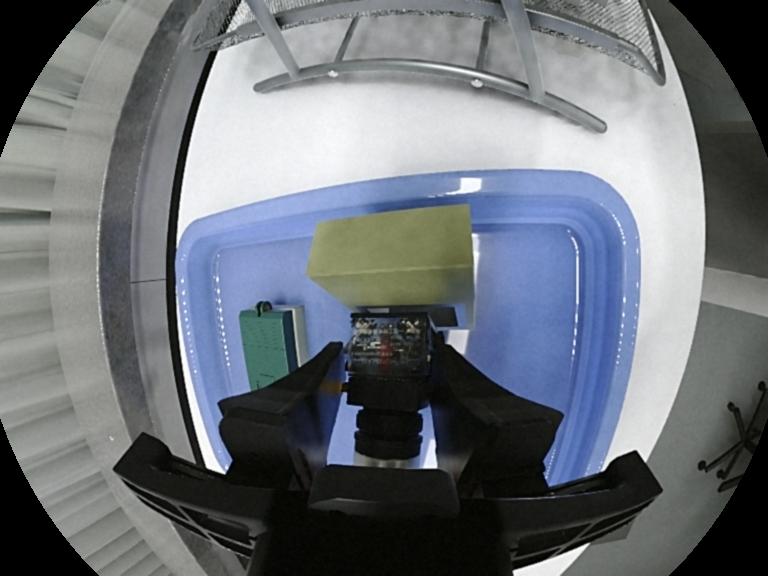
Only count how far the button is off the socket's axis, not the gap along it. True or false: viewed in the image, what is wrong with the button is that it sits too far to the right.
False
